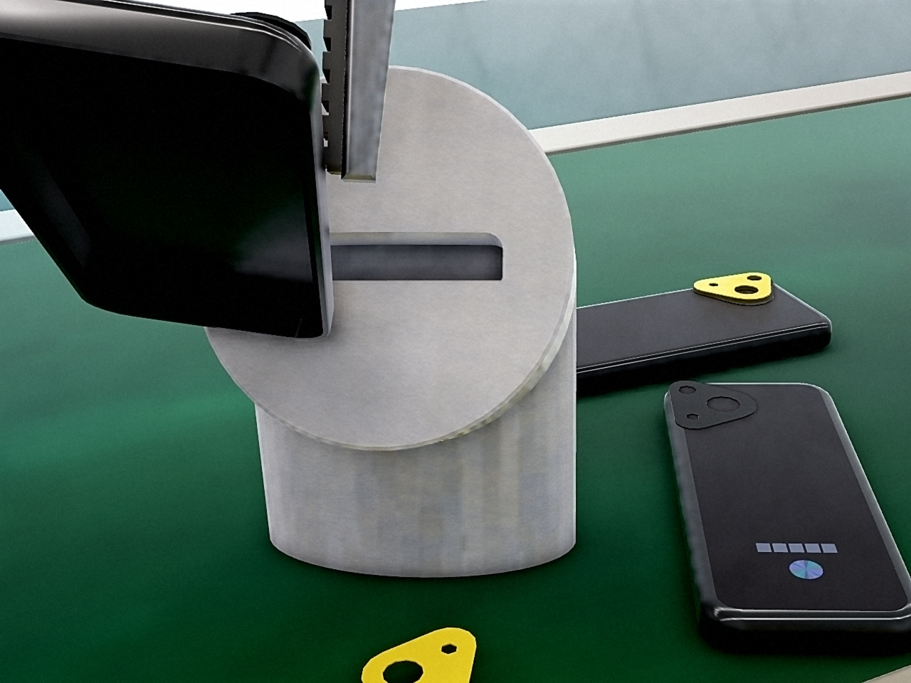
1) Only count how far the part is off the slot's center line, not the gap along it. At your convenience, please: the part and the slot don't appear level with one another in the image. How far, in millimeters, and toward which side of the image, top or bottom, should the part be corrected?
Toward the top, 10.7 mm

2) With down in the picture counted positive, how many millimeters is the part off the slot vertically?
10.7 mm

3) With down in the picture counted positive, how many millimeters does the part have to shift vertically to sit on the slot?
-10.7 mm

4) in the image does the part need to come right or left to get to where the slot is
right

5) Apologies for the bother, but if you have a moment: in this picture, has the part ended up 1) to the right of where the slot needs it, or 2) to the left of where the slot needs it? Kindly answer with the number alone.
2

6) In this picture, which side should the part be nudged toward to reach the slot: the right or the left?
It should be nudged toward the right.

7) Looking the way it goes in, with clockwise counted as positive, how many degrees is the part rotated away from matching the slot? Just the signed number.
+6

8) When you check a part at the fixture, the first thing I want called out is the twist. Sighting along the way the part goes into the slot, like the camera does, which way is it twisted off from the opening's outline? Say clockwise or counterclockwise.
clockwise

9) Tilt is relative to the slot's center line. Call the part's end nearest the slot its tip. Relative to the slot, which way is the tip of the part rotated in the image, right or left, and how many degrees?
Left, 11 degrees

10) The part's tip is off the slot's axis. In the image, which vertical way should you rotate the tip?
Up

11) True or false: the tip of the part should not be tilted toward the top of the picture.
False

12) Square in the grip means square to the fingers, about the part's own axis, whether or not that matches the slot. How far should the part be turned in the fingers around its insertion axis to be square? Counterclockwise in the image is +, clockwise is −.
6°

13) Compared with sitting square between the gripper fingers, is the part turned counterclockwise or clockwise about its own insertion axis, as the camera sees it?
Clockwise

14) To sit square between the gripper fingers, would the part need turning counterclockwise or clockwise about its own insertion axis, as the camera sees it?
Counterclockwise
